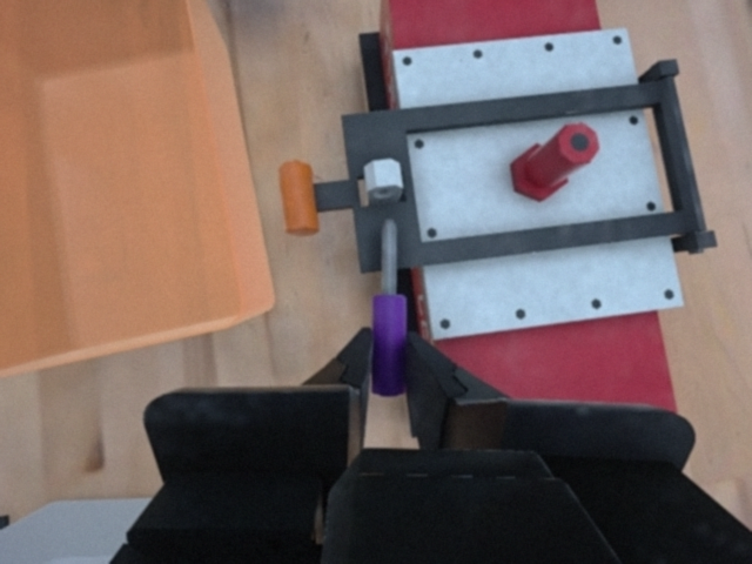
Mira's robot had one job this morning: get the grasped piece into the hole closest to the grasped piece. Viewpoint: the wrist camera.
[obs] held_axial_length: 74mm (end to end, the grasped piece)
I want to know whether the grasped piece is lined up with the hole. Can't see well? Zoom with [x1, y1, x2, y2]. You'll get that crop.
[330, 170, 460, 300]
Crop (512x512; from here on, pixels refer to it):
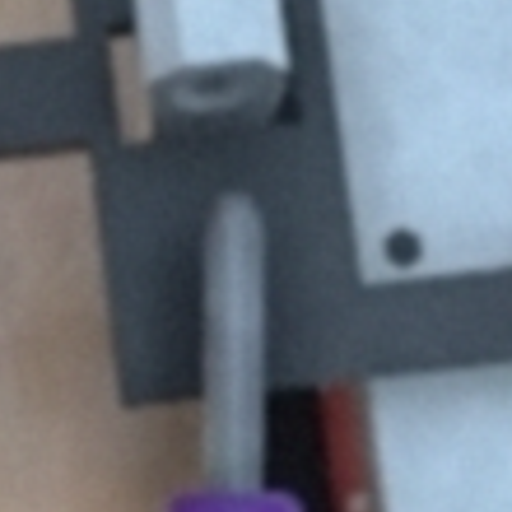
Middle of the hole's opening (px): [216, 92]
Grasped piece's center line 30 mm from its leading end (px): [232, 458]
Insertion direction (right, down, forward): [-0.13, -0.99, 0.05]
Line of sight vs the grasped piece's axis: 68.7°
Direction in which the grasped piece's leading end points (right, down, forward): [0.01, -0.99, 0.13]
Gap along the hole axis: 13.6 mm
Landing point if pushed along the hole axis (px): [219, 79]

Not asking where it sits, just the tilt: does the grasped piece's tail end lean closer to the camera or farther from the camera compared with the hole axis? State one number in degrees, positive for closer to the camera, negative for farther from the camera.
4.9

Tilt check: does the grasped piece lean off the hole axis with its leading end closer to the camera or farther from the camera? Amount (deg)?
Farther, 4.9°

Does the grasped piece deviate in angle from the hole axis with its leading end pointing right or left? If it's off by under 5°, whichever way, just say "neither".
Right

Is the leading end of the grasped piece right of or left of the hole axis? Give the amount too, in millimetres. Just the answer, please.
Right, 0.6 mm

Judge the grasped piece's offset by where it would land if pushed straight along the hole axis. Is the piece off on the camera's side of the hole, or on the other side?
the camera's side

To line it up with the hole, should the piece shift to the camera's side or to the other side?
the other side
